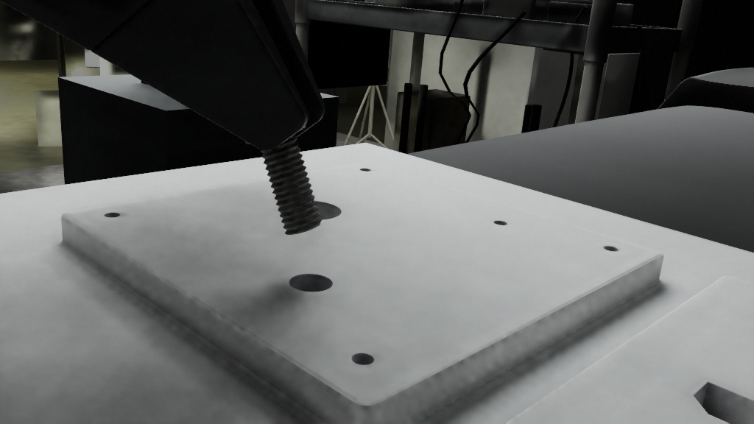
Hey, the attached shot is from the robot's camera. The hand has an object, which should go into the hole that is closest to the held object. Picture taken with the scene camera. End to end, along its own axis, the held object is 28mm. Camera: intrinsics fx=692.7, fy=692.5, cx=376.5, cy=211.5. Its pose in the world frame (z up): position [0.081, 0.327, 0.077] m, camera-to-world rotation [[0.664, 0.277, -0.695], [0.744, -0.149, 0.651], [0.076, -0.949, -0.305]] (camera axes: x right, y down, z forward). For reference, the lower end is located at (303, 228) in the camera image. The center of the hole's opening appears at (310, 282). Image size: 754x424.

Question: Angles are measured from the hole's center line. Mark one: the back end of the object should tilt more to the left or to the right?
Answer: right
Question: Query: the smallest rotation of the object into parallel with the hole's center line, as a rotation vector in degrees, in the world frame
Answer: [-11, 17, 0]
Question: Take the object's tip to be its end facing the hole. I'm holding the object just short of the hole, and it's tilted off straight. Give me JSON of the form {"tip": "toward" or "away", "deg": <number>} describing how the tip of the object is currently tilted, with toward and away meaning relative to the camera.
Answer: {"tip": "toward", "deg": 7}
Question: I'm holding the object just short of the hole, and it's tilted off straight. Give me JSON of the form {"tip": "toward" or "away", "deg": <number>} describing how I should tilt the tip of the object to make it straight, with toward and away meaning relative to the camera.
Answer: {"tip": "away", "deg": 7}
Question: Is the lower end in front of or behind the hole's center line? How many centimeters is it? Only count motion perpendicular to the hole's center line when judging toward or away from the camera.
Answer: behind, 0.5 cm
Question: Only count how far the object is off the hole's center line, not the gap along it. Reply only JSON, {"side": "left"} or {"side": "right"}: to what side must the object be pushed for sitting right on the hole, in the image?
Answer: {"side": "right"}
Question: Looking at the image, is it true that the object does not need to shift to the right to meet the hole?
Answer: No
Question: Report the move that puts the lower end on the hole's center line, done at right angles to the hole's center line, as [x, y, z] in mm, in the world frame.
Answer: [5.4, -1.6, 0.0]
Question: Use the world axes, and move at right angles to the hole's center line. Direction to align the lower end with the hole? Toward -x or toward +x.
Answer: +x
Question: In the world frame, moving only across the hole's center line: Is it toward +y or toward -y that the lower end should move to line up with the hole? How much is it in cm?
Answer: -y, 0.2 cm
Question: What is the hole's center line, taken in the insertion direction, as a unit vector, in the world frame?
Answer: [0.00, 0.00, -1.00]
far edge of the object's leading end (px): (305, 224)
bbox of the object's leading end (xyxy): [285, 221, 322, 235]
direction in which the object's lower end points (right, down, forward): [0.26, 0.94, 0.20]
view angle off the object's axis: 79°
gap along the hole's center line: 1.0 cm
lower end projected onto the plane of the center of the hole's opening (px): (301, 271)
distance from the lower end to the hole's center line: 0.6 cm
